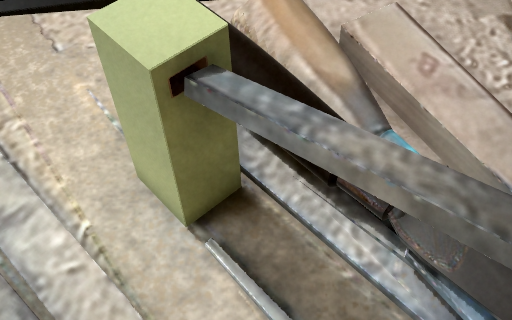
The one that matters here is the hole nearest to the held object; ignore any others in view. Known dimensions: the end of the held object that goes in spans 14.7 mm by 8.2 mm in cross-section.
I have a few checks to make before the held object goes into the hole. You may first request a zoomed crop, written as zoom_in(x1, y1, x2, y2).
zoom_in(170, 0, 340, 170)
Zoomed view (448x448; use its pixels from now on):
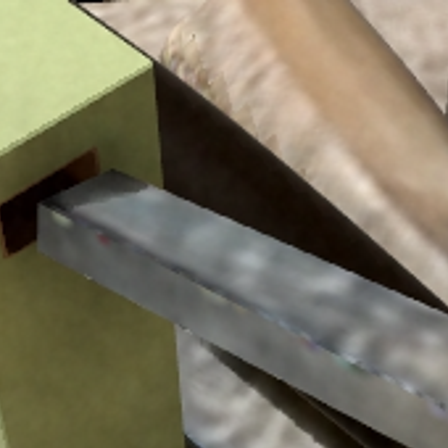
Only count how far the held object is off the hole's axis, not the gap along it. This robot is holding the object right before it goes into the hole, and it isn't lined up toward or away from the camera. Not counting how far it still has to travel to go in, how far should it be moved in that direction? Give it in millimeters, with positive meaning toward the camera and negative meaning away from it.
+1.0 mm
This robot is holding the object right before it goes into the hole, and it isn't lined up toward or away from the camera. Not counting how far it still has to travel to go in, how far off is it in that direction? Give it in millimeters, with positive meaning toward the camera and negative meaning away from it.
-1.0 mm
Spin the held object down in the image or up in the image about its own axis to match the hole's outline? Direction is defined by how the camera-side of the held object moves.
Down
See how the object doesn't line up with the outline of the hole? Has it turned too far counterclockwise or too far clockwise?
clockwise
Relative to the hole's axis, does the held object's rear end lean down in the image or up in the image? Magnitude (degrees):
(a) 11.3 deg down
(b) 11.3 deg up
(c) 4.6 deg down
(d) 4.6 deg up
b
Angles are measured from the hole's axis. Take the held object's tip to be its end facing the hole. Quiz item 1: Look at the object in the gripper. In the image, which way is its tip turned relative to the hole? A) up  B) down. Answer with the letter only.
B
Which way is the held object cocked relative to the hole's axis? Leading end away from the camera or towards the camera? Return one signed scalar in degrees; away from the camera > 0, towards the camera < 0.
-4.4
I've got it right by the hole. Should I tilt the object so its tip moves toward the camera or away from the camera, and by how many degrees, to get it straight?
Tip away from the camera, 4.4°
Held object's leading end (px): (71,207)
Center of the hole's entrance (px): (50,203)
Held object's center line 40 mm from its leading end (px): (325,330)
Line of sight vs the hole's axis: 51.5 deg
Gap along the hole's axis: 2.3 mm
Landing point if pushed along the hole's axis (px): (60,198)
